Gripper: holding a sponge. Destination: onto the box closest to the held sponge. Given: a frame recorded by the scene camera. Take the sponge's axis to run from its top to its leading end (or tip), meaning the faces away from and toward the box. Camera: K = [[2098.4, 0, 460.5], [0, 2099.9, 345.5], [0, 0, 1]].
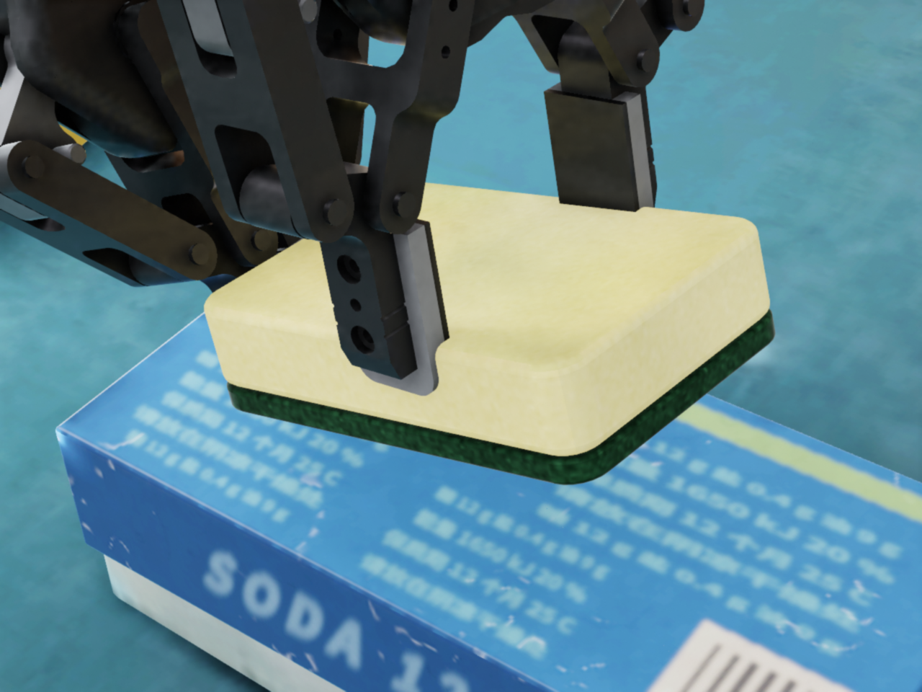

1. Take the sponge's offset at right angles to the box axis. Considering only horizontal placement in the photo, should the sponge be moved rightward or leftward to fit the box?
It should be moved rightward.
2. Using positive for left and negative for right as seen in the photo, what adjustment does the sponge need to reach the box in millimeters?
-4.1 mm
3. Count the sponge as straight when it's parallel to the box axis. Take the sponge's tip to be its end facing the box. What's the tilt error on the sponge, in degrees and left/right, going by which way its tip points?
8° right
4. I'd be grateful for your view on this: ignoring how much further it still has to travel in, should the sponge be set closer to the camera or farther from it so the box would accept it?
farther
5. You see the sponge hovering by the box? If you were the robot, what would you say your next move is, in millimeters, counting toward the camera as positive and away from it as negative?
-5.0 mm
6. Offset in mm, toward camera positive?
5.0 mm
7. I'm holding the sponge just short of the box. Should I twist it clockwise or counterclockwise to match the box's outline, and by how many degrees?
Counterclockwise, 2 degrees.
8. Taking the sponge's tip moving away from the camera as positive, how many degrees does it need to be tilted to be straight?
14°
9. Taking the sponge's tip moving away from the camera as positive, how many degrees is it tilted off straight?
-14°
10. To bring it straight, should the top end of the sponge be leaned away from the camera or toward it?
Lean it 14 degrees toward the camera.
